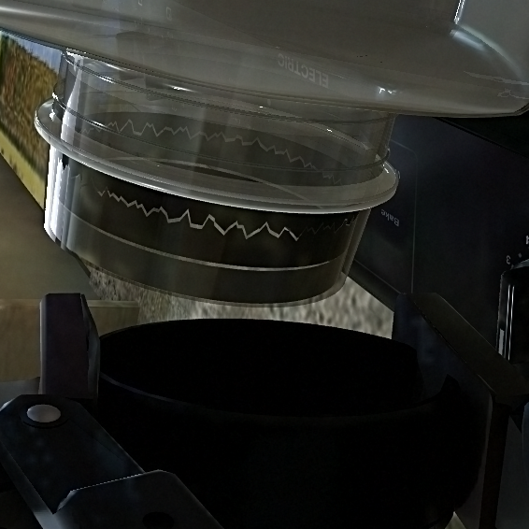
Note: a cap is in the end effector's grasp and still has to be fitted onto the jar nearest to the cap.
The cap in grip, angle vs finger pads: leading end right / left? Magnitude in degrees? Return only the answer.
0 degrees

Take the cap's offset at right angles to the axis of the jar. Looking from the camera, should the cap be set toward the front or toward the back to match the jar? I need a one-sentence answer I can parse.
It should be set toward the back.

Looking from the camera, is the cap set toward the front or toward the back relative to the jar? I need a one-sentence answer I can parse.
It is set toward the front.

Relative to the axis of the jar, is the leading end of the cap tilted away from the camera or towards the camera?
Away

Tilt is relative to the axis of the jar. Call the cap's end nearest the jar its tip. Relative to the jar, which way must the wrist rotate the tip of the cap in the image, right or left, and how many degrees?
Right, 11 degrees

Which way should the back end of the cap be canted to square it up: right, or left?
It should be canted left.

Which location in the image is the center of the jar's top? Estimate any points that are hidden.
[192, 239]

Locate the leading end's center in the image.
[262, 358]

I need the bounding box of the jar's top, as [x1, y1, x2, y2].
[42, 186, 346, 308]

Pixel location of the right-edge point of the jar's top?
[348, 274]

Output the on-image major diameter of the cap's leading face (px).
382

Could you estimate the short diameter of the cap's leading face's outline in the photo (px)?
97

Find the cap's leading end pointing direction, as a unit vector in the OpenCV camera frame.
[0.01, -1.00, -0.09]

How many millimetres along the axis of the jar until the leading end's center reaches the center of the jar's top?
11.4 mm

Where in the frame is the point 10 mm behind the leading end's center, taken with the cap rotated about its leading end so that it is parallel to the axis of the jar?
[248, 417]

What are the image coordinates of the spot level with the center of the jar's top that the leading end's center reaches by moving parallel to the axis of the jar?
[279, 289]
